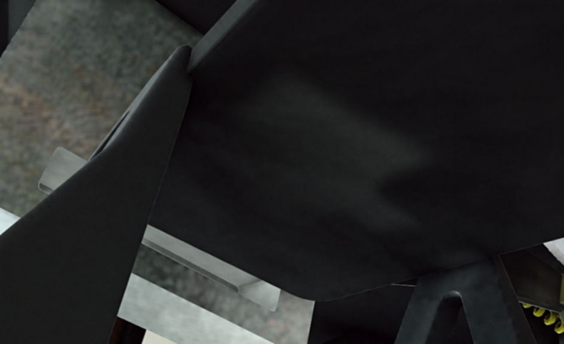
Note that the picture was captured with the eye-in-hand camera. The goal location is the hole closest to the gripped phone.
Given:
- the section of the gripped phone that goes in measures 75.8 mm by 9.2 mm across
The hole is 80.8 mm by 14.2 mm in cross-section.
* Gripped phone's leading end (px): [207, 238]
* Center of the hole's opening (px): [174, 234]
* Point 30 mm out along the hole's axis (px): [233, 203]
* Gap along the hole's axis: 13 mm
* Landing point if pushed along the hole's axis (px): [183, 249]
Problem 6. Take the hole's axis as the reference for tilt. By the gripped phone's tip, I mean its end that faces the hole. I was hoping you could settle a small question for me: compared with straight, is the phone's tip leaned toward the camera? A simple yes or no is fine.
No
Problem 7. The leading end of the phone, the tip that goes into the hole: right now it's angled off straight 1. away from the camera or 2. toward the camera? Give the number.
1
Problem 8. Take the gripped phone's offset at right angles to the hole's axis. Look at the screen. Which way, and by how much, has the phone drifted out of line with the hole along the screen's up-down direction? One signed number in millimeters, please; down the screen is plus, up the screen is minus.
+5 mm
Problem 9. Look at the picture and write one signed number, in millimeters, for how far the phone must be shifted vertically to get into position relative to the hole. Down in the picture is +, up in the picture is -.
-5 mm
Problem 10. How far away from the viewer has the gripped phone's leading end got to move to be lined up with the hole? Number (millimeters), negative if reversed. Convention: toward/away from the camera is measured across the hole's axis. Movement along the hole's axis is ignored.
-1
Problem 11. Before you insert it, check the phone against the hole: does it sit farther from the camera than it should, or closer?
Farther
